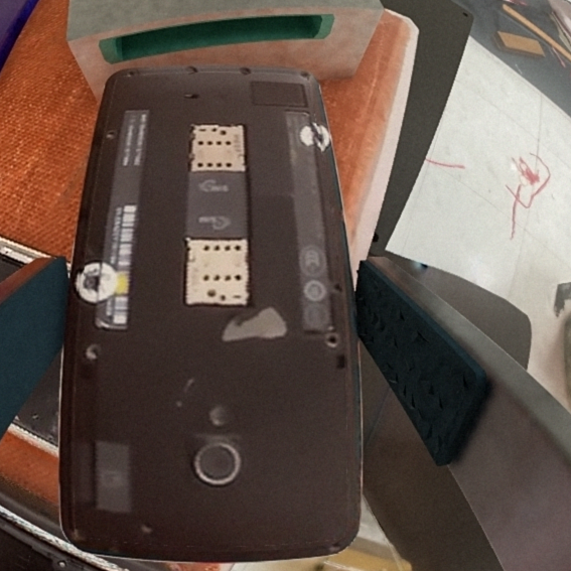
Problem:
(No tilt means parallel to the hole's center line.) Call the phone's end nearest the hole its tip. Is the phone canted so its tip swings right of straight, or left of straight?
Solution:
Right
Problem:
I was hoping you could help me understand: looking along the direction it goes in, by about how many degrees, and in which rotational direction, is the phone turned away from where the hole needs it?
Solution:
2° clockwise
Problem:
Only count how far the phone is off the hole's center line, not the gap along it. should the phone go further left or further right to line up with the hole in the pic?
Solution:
further right
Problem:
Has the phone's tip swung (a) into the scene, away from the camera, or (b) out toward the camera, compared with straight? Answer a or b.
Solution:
a
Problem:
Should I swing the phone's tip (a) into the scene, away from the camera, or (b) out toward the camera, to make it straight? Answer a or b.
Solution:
b
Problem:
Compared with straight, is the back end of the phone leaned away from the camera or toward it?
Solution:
Toward the camera
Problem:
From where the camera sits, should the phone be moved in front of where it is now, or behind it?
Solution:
in front
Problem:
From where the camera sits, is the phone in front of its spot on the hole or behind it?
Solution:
behind
